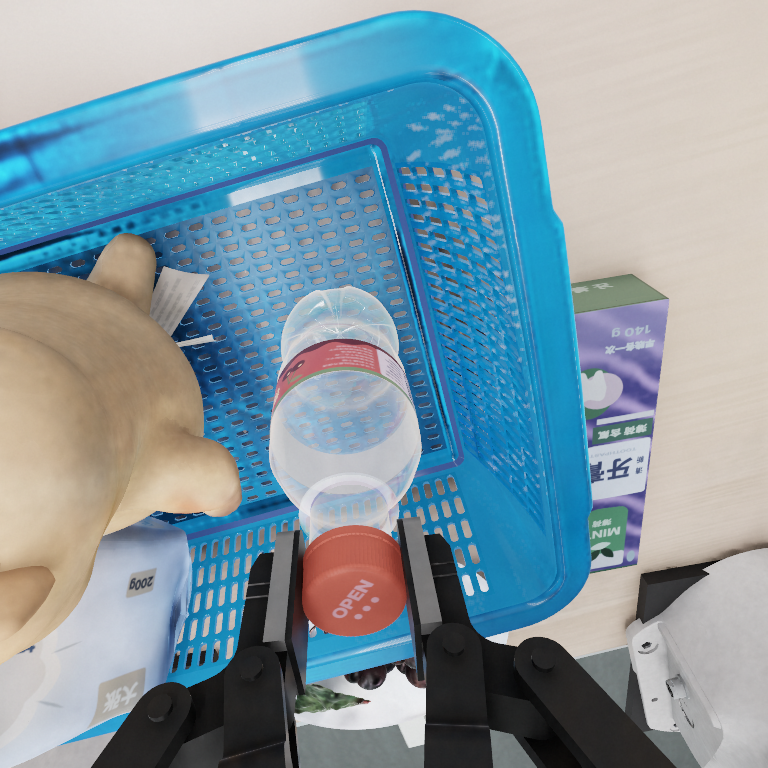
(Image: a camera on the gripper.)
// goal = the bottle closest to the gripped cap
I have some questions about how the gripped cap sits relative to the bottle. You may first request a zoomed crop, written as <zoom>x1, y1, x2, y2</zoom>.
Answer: <zoom>250, 430, 460, 640</zoom>
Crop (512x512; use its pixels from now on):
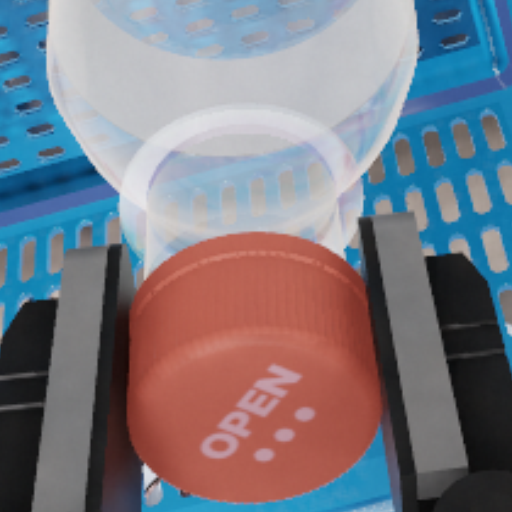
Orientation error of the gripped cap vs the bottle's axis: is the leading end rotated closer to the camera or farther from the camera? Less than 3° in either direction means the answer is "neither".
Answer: neither
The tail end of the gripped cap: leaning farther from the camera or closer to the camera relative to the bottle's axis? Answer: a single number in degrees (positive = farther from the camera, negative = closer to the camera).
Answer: 1
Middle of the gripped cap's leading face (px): (251, 321)
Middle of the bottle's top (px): (242, 207)
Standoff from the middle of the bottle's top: 19.5 mm
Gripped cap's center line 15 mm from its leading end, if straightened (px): (257, 425)
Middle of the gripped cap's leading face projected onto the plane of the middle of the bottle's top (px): (245, 208)
